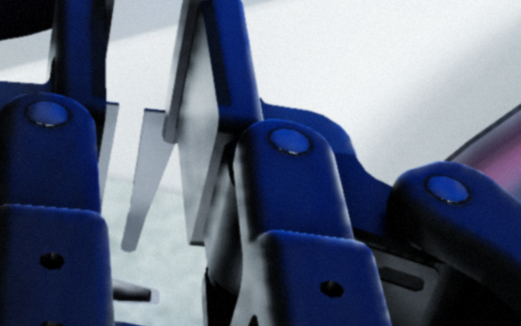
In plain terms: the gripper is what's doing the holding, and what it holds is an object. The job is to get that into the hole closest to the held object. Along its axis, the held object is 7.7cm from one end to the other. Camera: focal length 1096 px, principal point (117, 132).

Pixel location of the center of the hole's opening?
(105, 288)

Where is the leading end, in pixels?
(108, 247)

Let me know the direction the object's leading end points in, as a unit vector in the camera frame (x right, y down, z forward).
[-0.14, 0.87, 0.48]

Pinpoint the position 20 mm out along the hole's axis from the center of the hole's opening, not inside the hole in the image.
(133, 202)

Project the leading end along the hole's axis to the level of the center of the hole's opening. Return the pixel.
(94, 290)

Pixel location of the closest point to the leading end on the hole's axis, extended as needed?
(119, 244)

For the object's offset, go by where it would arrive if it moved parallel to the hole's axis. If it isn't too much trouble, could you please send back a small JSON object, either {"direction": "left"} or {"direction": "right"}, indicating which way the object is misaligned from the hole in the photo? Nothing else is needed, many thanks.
{"direction": "left"}

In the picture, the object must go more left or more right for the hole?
More right

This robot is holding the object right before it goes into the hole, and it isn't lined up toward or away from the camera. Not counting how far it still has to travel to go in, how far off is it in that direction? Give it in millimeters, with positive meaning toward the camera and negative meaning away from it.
+1.7 mm

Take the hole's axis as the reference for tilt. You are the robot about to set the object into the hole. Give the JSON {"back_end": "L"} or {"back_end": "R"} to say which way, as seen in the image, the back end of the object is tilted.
{"back_end": "L"}

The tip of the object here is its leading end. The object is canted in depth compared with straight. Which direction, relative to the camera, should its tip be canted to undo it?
Away from the camera

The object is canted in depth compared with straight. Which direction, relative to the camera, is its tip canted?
Toward the camera

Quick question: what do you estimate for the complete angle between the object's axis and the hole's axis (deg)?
8.0 degrees
